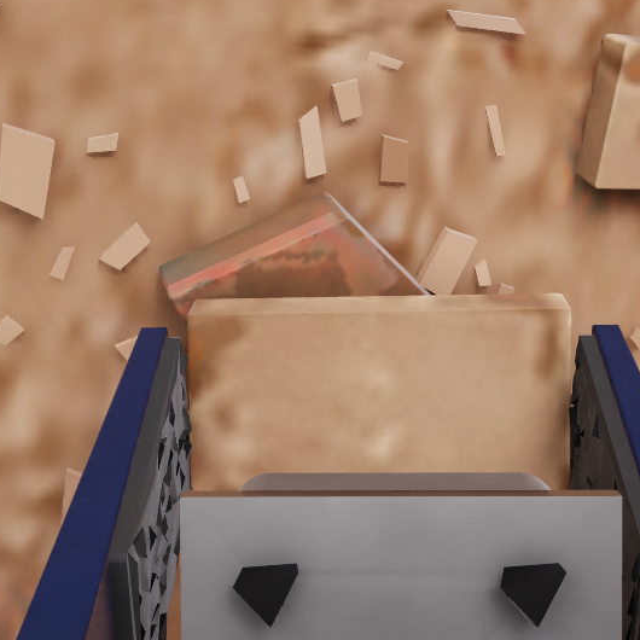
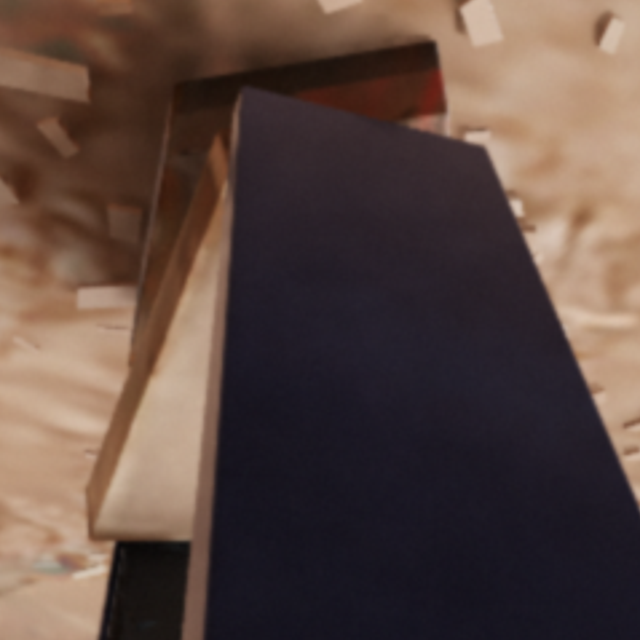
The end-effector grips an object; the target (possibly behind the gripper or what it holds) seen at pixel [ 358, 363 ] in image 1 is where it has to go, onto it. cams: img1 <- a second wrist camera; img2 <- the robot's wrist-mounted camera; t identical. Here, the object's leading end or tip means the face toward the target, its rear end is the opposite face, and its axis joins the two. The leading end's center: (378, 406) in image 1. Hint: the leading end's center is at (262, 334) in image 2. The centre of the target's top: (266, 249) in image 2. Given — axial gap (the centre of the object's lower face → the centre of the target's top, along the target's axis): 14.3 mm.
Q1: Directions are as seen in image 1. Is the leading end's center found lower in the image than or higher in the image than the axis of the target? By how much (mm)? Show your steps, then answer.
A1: Leading end at (378, 406), target at (358, 363)
Gap along the axis ≈ 14.3 mm
Pushed straight on, it lands at (353, 366)
Its miss has a component of 3.2 px toward the bottom of the picture
Scale that way ≈ 5.78 px/mm
Offset = 3.2 / 5.78 = 0.6 mm
So: 0.6 mm lower
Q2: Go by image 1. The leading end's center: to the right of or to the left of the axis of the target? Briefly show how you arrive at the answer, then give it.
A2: Leading end at (378, 406), target at (358, 363)
Gap along the axis ≈ 14.3 mm
Pushed straight on, it lands at (353, 366)
Its miss has a component of 4.2 px left
Scale that way ≈ 6.19 px/mm
Offset = 4.2 / 6.19 = 0.7 mm
So: Left
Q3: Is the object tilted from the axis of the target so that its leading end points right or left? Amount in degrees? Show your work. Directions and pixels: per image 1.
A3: Leading end at (378, 406)
10 mm back along its center line: (379, 430)
If it were straight, that would be at (397, 437)
The difference has a component of 17.6 px left
At about 6.86 px/mm, that's 17.6 / 6.86 = 2.6 mm
Its rear end leans asin(2.6 / 10) = 15° that way, so its leading end points right
So: 15° right
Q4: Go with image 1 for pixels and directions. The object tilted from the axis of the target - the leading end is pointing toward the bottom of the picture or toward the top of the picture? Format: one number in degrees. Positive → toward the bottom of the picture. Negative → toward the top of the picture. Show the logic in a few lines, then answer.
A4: Leading end at (378, 406)
10 mm back along its center line: (379, 430)
If it were straight, that would be at (397, 437)
The difference has a component of 8.0 px toward the top of the picture
At about 6.31 px/mm, that's 8.0 / 6.31 = 1.3 mm
Its rear end leans asin(1.3 / 10) = 7° that way, so its leading end points toward the bottom of the picture
So: +7
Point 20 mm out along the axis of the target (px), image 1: (393, 419)
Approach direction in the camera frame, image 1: [-0.25, -0.36, 0.90]
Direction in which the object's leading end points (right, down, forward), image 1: [0.01, -0.25, 0.97]
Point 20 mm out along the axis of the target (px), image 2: (265, 378)
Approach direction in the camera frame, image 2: [-0.02, -0.70, 0.71]
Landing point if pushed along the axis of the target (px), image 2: (263, 245)
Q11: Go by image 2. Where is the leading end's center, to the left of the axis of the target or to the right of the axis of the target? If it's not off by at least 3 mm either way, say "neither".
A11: neither
